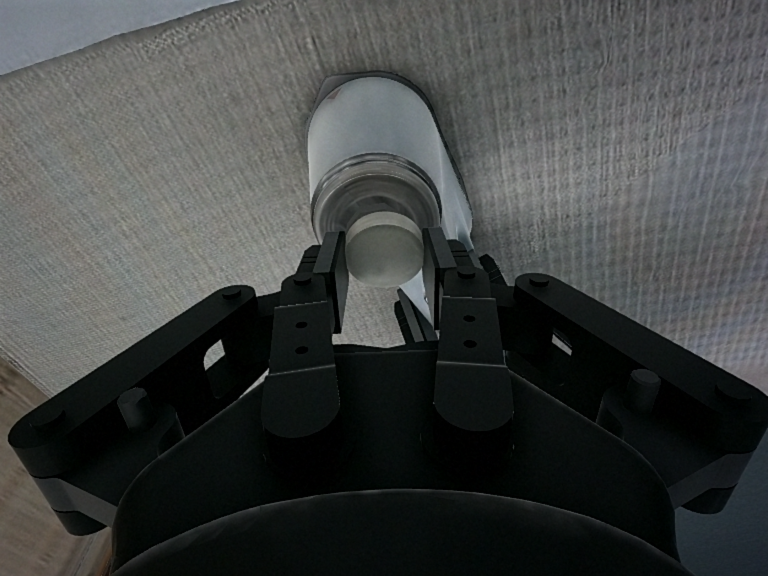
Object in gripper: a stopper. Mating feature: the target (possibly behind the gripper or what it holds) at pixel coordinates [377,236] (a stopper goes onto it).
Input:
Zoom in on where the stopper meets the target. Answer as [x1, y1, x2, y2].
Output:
[310, 180, 430, 300]
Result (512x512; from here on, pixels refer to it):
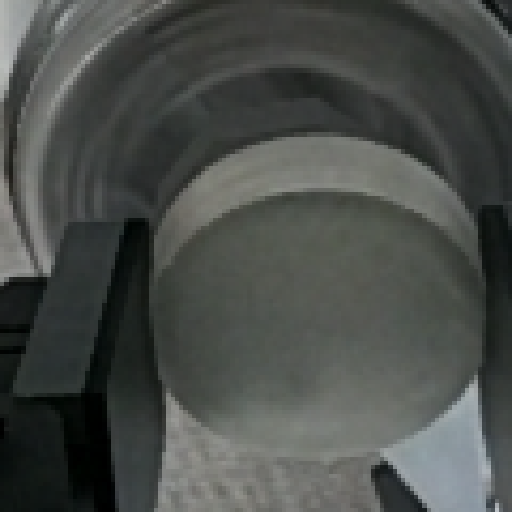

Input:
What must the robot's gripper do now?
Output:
Swing the stopper's back end 4.4° toward the viewer, pivoting on its leading end. Move the stopper 2.7 mm to the left. Then slide it straight on.
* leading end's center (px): (316, 278)
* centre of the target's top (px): (286, 242)
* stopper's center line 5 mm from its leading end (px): (318, 312)
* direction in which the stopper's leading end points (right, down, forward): [-0.03, -0.67, 0.74]
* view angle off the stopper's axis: 36.3°
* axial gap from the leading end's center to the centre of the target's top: 7.2 mm
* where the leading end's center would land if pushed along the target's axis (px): (314, 237)
